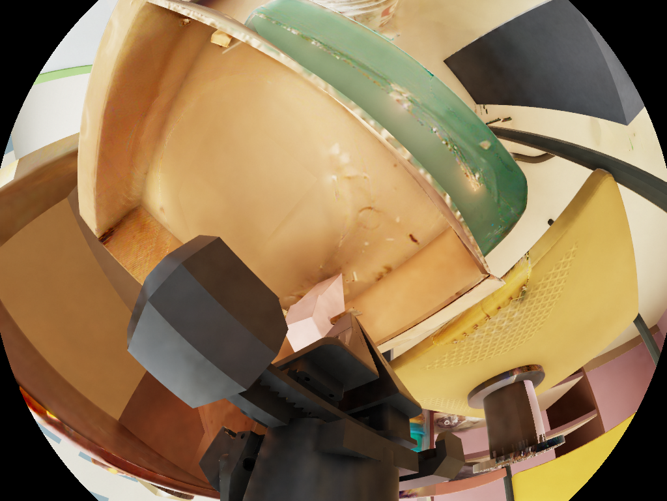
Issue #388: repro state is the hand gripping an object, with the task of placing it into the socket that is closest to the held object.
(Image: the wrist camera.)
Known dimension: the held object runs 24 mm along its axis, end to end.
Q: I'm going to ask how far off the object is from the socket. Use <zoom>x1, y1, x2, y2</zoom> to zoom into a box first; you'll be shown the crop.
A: <zoom>290, 280, 390, 380</zoom>
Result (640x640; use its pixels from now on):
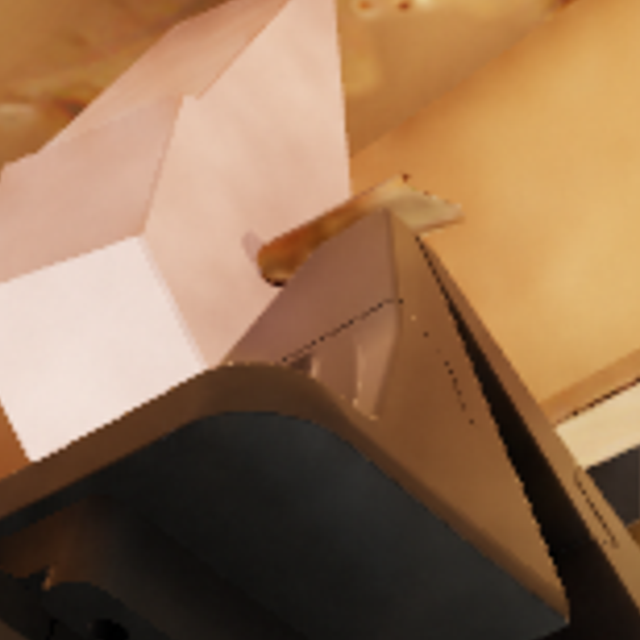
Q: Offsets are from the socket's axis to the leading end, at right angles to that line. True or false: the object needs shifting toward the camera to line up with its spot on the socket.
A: False
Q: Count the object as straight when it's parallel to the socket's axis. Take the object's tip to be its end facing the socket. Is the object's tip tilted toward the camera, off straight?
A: Yes.
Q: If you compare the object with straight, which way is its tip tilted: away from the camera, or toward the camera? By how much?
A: Toward the camera, 12 degrees
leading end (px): (260, 264)
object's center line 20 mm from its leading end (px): (423, 207)
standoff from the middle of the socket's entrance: 1 mm
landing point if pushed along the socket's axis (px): (253, 266)
